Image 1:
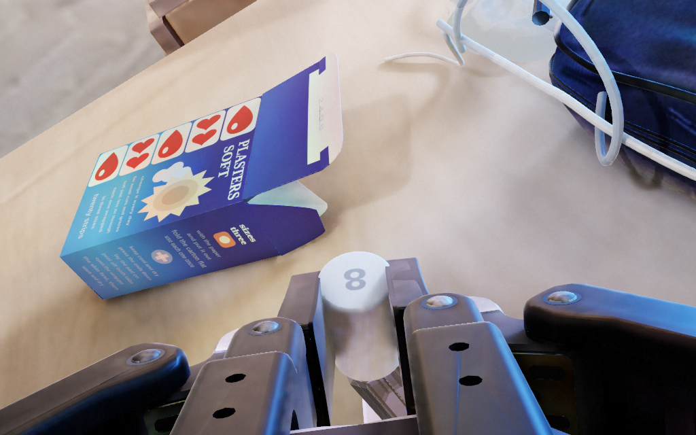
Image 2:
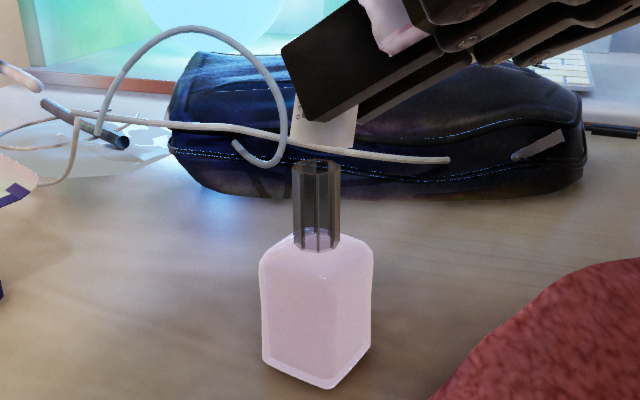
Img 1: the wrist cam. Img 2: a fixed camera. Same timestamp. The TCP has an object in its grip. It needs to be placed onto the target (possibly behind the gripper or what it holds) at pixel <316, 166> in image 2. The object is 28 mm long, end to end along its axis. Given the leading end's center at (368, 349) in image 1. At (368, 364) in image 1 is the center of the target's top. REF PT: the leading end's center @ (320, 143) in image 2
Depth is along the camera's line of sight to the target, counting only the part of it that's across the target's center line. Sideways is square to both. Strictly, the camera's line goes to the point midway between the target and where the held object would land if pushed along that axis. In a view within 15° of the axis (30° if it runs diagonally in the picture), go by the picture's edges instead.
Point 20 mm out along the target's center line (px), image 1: (334, 324)
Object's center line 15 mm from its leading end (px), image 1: (361, 313)
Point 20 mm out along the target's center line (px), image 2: (315, 96)
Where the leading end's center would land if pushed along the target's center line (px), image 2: (320, 163)
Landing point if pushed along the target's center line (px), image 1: (377, 361)
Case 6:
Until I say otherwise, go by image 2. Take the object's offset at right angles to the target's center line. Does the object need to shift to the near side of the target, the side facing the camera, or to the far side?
near
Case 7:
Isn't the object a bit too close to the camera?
No
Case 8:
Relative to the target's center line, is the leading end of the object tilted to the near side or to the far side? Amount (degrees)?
15 deg to the near side
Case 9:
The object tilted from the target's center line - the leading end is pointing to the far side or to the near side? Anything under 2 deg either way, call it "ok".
Near side
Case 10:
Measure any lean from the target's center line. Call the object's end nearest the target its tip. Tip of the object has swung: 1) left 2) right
1
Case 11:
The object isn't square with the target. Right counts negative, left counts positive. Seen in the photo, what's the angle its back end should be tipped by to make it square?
8°
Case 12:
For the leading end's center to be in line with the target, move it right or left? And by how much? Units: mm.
1.3 mm left
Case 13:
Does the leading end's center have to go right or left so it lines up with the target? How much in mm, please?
1.3 mm left
